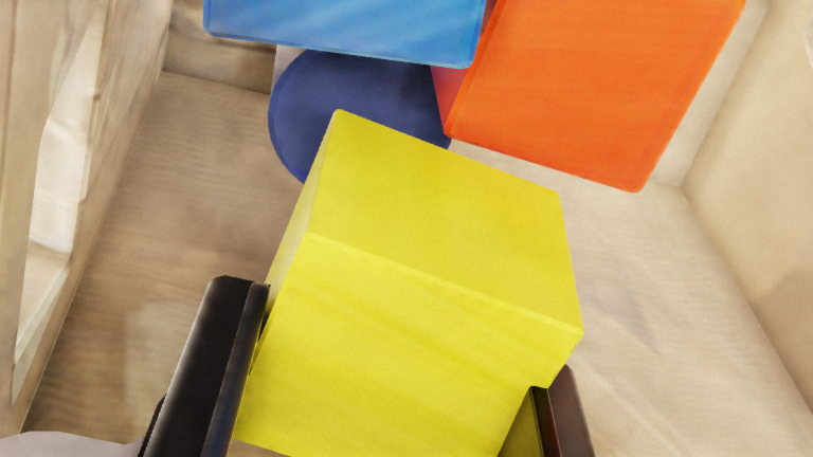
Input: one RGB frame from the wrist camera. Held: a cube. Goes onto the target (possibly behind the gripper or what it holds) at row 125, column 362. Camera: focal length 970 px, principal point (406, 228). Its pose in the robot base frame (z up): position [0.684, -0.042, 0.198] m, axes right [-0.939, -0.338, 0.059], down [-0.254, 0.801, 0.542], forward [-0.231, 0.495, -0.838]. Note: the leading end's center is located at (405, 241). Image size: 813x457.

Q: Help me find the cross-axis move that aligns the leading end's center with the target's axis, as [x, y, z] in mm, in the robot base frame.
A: [4.8, 0.9, 0.0]

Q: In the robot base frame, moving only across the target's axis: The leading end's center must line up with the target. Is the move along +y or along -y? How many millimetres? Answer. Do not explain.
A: +y, 0.9 mm

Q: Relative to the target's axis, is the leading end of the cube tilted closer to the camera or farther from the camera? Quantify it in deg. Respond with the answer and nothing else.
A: 0°

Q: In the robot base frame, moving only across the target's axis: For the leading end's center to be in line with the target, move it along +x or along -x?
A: +x

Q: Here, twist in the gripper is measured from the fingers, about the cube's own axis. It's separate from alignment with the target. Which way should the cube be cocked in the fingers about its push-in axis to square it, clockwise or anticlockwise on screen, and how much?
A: anticlockwise, 6°

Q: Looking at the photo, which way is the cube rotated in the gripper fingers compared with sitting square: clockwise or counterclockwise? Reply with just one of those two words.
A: clockwise

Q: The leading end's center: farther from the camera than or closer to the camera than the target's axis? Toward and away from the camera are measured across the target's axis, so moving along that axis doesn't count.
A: farther

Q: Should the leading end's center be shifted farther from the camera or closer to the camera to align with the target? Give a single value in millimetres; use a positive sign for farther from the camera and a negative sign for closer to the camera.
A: -1.0
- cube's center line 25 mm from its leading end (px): (394, 374)
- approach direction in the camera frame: [-0.06, -0.54, 0.84]
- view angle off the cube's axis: 34°
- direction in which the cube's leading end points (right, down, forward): [0.05, -0.55, 0.83]
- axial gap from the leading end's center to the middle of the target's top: 31.6 mm
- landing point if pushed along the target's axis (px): (393, 128)
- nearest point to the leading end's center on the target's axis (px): (367, 237)
